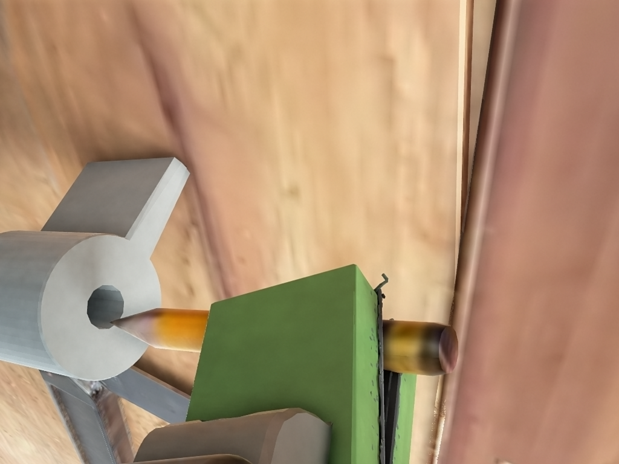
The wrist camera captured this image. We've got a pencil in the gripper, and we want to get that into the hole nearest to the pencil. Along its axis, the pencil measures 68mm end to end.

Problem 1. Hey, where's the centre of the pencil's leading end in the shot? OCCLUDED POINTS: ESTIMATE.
(109, 322)
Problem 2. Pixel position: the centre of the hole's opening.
(105, 307)
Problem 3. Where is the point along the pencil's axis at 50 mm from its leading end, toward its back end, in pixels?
(334, 339)
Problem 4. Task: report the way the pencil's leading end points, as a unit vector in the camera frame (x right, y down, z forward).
[-0.82, 0.02, 0.57]
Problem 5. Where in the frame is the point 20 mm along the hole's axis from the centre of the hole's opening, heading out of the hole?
(177, 316)
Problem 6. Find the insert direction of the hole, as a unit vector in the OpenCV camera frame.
[-0.80, -0.02, 0.60]
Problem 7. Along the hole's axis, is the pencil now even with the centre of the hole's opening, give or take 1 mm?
No
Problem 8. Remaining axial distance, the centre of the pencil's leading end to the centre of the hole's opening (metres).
0.0043 m
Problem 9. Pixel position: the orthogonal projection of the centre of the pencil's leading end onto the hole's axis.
(120, 308)
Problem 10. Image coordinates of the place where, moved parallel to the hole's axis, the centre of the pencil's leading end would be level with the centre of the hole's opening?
(95, 320)
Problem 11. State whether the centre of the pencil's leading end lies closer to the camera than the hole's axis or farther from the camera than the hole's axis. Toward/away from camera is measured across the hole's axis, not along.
Closer
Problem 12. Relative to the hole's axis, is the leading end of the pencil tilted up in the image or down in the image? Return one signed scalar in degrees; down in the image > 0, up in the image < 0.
3
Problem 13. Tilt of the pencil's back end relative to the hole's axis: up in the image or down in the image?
Up
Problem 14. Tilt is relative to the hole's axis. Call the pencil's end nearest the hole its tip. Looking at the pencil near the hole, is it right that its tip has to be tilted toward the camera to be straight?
No
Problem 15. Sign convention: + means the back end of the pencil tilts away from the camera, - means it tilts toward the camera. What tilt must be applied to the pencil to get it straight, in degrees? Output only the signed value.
-2
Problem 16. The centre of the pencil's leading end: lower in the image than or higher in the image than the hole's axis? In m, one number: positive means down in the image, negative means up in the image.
0.0028
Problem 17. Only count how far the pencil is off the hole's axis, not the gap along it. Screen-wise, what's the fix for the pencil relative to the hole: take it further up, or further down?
Take it further up on the screen.
